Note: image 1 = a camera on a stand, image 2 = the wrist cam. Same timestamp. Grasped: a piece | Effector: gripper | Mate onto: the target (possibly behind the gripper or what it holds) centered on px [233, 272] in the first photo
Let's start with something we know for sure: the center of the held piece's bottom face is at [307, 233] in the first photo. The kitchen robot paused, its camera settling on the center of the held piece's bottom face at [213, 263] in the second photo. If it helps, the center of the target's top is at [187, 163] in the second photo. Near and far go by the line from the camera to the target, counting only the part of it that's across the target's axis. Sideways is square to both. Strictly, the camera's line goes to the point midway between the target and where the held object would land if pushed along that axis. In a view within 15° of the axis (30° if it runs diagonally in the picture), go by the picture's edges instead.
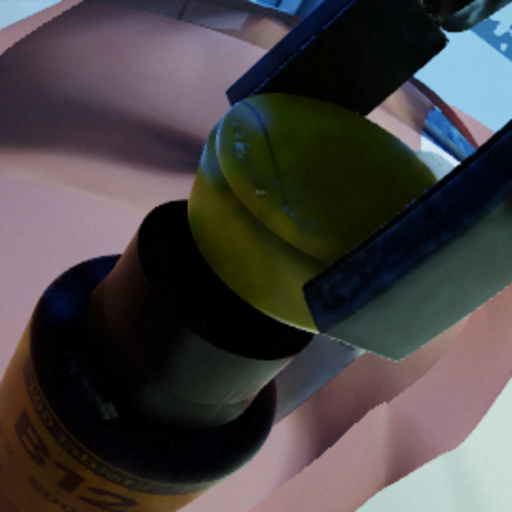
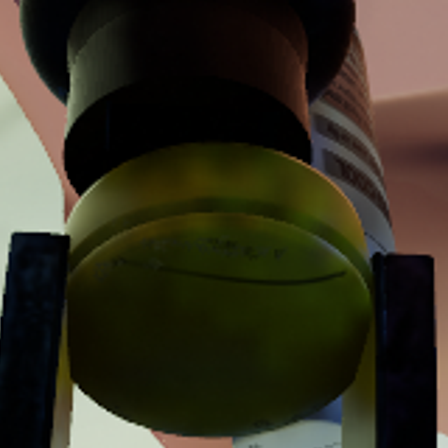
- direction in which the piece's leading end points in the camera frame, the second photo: [0.01, -0.66, 0.75]
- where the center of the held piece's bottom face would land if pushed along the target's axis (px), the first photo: [281, 265]
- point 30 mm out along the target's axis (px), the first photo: [350, 120]
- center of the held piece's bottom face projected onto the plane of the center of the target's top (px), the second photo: [212, 216]
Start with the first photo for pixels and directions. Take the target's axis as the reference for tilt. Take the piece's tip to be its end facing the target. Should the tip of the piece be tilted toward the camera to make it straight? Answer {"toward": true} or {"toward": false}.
{"toward": true}
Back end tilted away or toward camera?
toward
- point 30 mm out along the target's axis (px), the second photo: [187, 375]
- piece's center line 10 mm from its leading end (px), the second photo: [214, 320]
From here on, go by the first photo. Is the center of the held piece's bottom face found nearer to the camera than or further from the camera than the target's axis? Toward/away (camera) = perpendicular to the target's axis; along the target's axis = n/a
further
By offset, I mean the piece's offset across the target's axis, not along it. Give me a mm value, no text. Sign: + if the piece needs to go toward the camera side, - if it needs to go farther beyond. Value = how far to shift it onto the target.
10.3
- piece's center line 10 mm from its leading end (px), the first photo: [334, 187]
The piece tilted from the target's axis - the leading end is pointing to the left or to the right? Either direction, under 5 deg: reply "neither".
right
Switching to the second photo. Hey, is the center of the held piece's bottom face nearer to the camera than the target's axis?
no
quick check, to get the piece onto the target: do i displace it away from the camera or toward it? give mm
toward the camera, 11.1 mm
